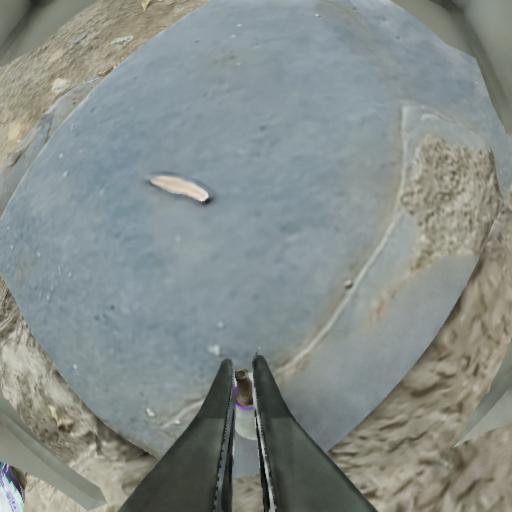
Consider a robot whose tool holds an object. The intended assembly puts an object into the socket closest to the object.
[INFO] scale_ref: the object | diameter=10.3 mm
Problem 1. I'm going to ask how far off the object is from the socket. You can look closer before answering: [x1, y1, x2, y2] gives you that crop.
[200, 350, 310, 460]
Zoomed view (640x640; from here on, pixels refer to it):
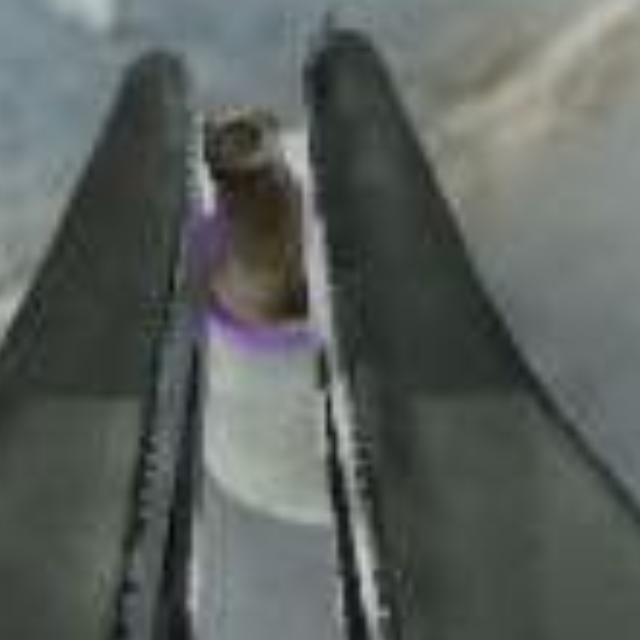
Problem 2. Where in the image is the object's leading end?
(279, 278)
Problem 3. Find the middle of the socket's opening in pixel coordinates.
(276, 258)
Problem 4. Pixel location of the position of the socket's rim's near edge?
(299, 333)
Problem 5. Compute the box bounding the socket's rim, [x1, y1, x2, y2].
[187, 184, 366, 337]
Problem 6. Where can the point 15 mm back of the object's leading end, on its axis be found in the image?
(253, 186)
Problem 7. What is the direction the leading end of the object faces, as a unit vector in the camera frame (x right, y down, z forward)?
[0.10, 0.84, 0.53]
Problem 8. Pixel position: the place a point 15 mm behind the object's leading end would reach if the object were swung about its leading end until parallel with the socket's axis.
(252, 187)
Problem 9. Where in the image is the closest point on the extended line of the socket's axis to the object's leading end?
(257, 194)
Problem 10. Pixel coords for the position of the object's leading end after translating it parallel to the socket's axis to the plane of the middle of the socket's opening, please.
(298, 337)
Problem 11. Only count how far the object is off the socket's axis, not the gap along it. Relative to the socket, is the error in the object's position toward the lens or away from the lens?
Toward the lens
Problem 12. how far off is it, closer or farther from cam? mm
closer, 8 mm
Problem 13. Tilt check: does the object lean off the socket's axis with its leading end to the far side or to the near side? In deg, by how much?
0°
